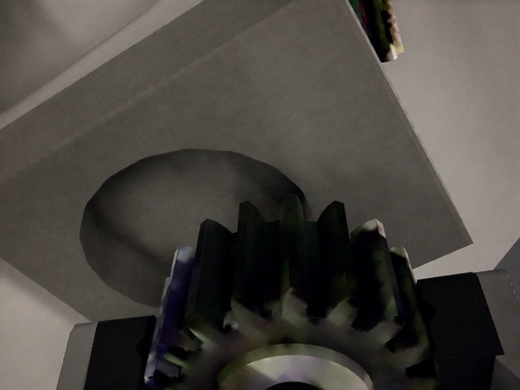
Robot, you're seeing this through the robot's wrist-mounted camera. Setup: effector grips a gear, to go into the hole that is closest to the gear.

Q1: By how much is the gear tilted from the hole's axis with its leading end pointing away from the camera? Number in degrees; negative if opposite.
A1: 8

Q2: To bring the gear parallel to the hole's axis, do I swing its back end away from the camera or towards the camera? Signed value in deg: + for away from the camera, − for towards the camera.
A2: 8

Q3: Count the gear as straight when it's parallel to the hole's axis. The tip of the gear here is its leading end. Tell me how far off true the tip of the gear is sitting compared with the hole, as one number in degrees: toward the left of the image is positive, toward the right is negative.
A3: -6°

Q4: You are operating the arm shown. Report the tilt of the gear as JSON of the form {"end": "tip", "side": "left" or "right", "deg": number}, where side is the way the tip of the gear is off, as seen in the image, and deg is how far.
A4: {"end": "tip", "side": "right", "deg": 6}

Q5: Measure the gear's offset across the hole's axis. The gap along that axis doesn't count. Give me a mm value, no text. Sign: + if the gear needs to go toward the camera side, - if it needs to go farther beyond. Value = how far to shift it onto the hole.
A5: -1.1

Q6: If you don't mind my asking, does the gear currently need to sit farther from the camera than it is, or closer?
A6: farther

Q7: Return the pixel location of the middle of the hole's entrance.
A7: (199, 241)

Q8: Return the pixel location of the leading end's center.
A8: (289, 296)

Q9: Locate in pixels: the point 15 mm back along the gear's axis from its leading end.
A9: (291, 353)

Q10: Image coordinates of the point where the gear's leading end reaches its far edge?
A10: (290, 378)

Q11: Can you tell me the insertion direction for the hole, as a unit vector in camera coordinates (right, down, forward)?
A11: [-0.09, -0.67, 0.74]

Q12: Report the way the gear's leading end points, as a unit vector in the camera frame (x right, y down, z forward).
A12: [0.02, -0.56, 0.83]

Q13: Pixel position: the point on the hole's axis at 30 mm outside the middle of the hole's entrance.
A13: (202, 355)

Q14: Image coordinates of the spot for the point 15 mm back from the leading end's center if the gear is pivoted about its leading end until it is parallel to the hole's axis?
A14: (299, 360)

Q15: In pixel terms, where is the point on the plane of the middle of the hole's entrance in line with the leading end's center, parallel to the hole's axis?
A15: (279, 230)

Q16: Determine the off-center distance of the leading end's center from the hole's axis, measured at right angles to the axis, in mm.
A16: 18.1
